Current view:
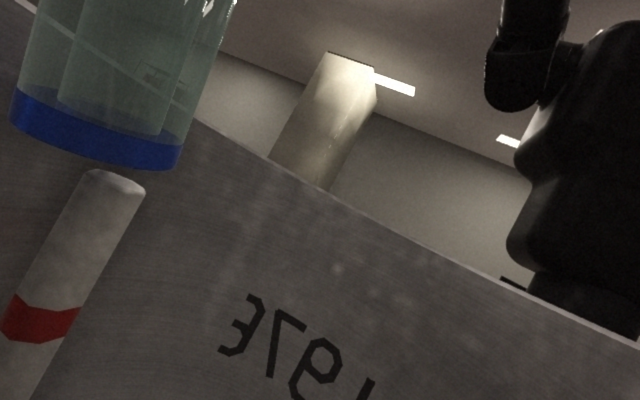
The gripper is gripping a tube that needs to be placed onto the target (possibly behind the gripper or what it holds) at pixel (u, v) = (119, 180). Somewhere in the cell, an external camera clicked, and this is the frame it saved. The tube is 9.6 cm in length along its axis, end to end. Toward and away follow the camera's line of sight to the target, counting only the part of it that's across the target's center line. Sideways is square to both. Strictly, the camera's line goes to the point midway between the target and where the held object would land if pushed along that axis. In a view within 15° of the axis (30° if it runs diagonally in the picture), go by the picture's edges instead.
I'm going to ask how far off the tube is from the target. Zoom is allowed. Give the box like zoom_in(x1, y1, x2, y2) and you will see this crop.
zoom_in(0, 0, 270, 270)
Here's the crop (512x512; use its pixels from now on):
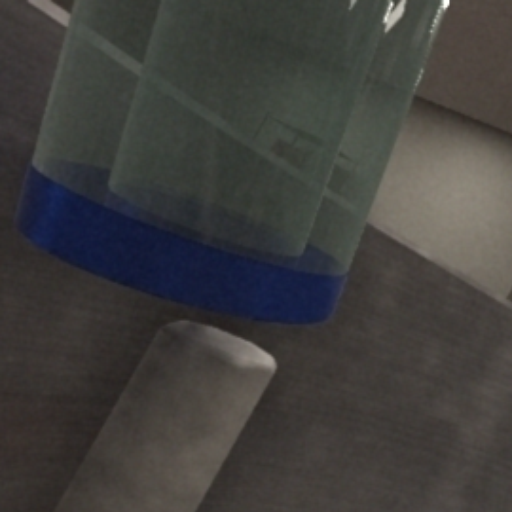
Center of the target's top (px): (227, 342)
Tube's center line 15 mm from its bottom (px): (240, 143)
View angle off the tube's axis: 76 degrees
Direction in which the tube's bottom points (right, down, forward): [-0.42, 0.89, 0.16]
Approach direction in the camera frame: [-0.48, 0.88, -0.02]
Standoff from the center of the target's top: 6.8 mm
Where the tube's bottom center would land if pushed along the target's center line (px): (168, 324)
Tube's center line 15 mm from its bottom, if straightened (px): (264, 156)
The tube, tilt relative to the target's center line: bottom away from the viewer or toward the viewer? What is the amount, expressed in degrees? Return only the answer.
7 degrees away
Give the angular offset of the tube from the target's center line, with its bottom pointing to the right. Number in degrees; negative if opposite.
9
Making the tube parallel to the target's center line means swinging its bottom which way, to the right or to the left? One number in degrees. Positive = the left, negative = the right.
9
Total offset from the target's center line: 6.4 mm
